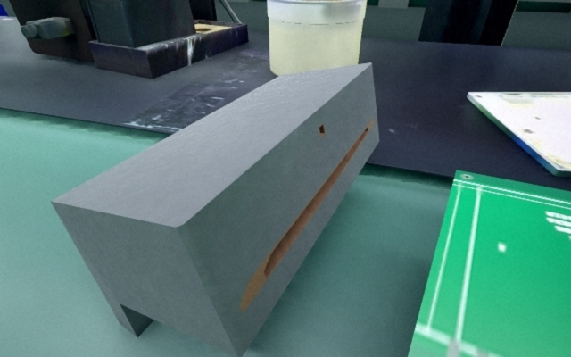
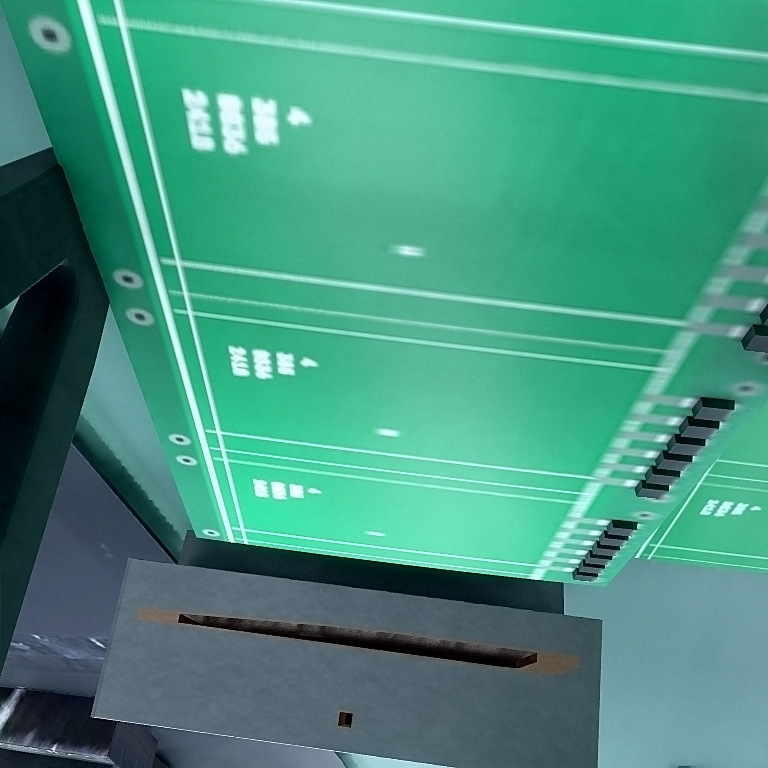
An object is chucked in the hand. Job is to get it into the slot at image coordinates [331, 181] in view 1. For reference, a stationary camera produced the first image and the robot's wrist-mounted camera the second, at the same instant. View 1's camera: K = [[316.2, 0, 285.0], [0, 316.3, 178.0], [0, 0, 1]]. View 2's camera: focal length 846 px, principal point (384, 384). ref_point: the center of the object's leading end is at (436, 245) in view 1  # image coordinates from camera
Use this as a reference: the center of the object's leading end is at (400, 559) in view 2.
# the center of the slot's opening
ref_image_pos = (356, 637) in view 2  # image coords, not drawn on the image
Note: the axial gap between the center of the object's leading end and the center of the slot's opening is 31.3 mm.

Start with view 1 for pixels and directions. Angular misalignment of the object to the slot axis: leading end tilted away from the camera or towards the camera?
Towards
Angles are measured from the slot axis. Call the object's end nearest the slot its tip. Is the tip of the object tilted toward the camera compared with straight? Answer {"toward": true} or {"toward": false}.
{"toward": true}
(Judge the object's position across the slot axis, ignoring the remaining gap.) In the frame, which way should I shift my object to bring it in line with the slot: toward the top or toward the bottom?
top
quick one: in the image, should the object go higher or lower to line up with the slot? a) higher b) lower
a
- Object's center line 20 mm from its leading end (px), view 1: (527, 273)
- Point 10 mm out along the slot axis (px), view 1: (361, 183)
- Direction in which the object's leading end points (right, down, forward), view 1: [-0.86, -0.23, 0.45]
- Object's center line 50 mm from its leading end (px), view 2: (424, 438)
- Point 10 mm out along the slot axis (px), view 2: (354, 633)
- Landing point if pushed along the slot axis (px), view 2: (398, 583)
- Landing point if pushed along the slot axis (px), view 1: (328, 229)
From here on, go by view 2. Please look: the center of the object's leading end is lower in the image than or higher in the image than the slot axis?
Higher
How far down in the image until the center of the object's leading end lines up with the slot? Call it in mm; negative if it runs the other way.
12.1
